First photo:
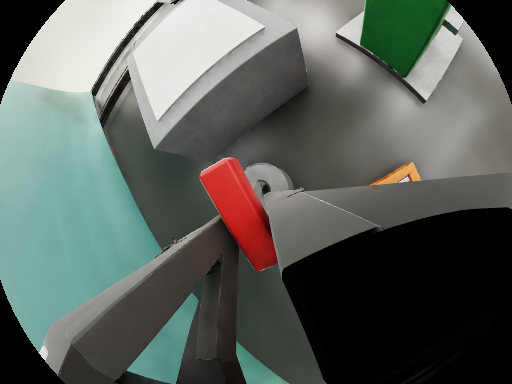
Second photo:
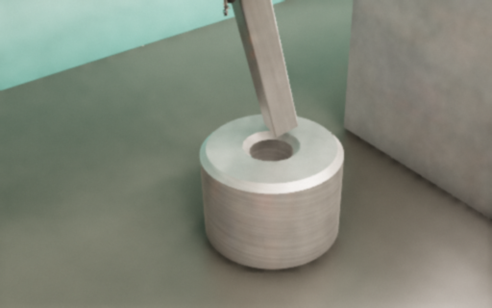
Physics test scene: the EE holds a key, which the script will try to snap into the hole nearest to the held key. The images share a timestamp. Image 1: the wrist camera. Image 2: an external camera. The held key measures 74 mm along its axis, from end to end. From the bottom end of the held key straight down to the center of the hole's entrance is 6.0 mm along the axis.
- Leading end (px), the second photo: (281, 125)
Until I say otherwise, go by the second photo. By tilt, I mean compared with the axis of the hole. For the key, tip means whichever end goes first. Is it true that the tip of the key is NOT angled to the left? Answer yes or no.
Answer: yes
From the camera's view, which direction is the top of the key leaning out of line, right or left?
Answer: Left
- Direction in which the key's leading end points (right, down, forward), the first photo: [0.05, -0.20, 0.98]
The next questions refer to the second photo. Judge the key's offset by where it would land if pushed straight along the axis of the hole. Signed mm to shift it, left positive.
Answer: 3 mm
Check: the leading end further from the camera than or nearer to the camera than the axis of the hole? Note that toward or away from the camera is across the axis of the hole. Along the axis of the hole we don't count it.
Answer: Further
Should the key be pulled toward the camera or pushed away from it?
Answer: pulled
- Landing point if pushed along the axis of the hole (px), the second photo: (281, 142)
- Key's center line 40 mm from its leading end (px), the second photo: (254, 16)
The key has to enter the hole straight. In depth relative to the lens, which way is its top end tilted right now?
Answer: Toward the lens
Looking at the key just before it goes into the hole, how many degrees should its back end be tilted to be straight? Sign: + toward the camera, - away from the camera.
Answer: -16°
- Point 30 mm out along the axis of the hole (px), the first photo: (244, 191)
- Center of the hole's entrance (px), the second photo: (271, 145)
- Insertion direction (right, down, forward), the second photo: [0.02, 0.84, 0.54]
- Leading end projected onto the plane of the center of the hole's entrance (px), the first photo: (257, 186)
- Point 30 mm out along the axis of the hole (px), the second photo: (271, 53)
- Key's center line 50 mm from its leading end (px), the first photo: (248, 204)
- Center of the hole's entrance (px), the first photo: (259, 190)
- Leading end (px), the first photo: (255, 186)
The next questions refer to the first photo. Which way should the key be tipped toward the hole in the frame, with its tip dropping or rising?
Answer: dropping
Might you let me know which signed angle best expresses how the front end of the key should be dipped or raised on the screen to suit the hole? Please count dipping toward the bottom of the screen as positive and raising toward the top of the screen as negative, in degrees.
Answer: +10°
